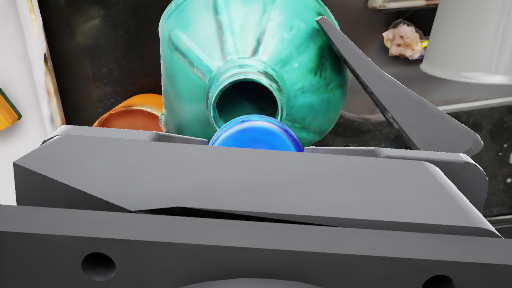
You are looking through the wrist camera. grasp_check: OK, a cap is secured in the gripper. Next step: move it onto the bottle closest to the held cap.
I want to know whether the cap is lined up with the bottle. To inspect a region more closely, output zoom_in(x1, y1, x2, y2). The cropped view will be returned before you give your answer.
zoom_in(170, 20, 370, 220)
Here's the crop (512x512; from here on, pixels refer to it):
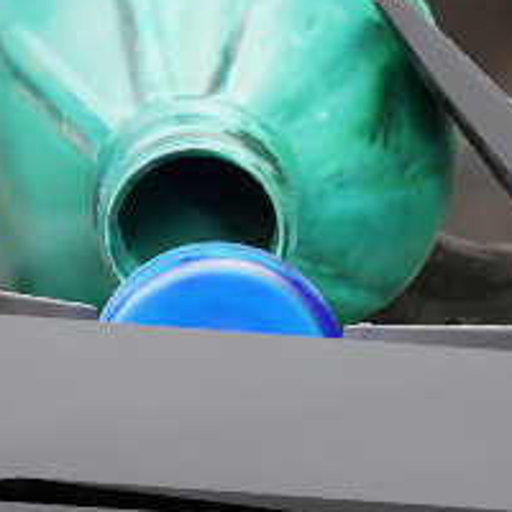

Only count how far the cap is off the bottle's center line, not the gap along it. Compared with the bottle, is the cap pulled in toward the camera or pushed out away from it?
Pushed out

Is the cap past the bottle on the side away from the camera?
Yes

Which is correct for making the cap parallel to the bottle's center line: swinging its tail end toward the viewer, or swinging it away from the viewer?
Away
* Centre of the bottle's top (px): [197, 236]
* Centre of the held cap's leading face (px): [216, 368]
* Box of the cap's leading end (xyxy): [91, 243, 341, 492]
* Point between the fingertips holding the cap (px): [216, 363]
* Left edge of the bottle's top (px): [103, 236]
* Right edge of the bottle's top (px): [290, 236]
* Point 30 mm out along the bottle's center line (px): [195, 305]
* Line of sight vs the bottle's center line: 16 degrees
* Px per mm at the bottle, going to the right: 6.8
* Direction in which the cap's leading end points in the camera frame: [-0.03, -0.05, 1.00]
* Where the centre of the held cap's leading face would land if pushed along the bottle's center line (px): [215, 328]
